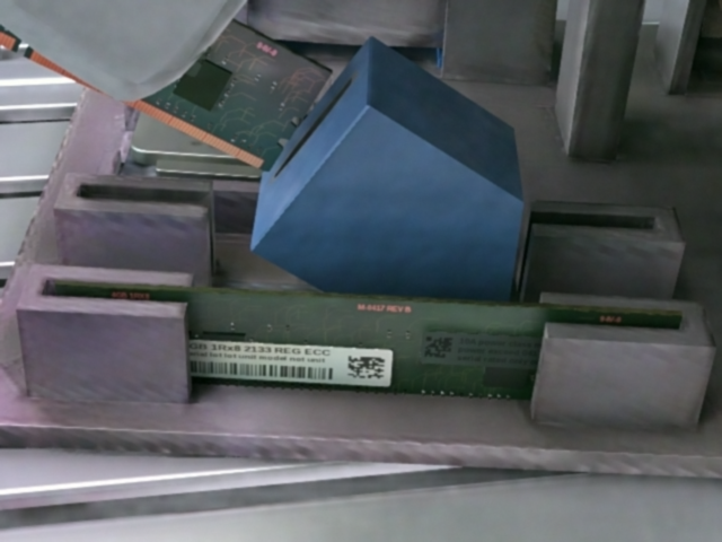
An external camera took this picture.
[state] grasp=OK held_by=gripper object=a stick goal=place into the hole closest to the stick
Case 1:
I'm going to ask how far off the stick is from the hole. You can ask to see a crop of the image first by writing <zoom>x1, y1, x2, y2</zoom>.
<zoom>130, 50, 340, 260</zoom>
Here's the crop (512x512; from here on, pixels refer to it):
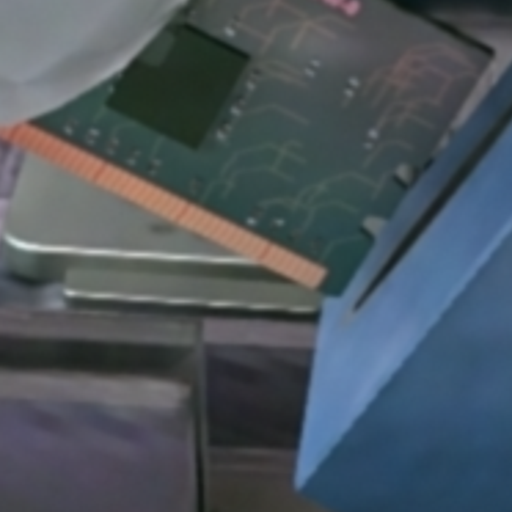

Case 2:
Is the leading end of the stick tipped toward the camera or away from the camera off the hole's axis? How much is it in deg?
Toward, 2°

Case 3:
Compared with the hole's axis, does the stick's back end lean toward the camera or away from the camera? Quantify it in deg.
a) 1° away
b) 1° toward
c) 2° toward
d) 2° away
d

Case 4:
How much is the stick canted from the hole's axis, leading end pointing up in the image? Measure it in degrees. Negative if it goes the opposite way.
5

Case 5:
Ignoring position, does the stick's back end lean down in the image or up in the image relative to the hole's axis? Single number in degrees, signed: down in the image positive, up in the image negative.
5
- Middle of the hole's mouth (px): x=444, y=196
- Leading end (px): x=415, y=178
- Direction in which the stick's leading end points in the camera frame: [0.87, 0.41, 0.29]
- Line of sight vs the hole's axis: 76°
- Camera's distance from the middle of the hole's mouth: 29.4 cm
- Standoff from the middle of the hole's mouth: 3 mm
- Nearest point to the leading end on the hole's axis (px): x=415, y=178
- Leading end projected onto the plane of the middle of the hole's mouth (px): x=444, y=196
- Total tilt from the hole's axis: 5°
